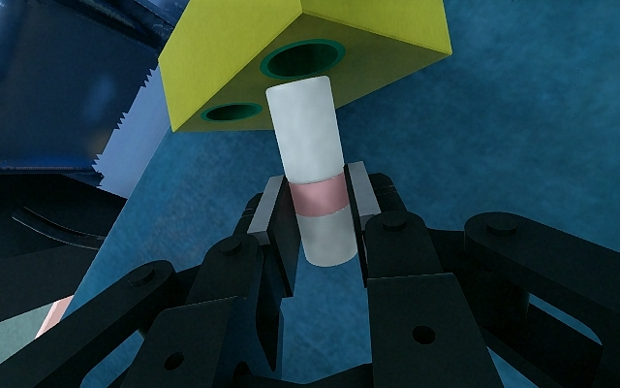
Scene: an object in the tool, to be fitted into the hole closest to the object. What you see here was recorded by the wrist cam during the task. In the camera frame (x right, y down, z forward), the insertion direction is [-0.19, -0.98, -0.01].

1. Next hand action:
Tilt the object's rear end 17.2° towards the camera, pivoting on its leading end. Move the object 3 mm right. Then push it straight in.
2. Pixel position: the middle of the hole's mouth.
(302, 61)
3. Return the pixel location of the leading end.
(296, 82)
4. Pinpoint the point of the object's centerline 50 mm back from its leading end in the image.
(327, 228)
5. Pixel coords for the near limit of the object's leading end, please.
(296, 81)
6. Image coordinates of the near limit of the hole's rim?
(300, 45)
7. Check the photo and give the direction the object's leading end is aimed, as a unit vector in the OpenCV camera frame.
[-0.20, -0.93, -0.31]
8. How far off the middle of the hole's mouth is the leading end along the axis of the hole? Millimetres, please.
6 mm
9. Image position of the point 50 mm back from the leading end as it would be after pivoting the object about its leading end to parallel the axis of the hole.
(327, 241)
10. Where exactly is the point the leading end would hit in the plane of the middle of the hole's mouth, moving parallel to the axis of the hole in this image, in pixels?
(293, 63)
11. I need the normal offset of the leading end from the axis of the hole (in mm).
3 mm
